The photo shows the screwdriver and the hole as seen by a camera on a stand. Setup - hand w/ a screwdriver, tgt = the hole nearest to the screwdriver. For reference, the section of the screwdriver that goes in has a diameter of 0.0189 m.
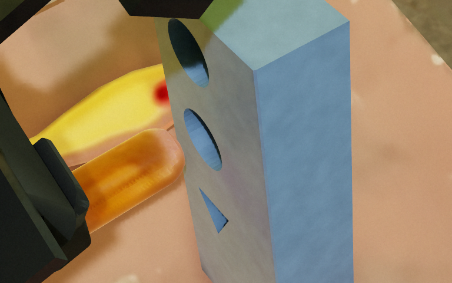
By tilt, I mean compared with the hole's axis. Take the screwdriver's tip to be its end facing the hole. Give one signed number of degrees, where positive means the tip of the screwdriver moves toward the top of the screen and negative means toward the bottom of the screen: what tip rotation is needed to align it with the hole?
-2

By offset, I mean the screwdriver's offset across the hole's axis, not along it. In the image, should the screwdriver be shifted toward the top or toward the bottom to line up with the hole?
Toward the bottom

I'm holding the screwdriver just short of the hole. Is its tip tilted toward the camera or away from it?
Toward the camera.

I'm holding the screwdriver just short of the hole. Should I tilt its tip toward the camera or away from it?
Away from the camera.
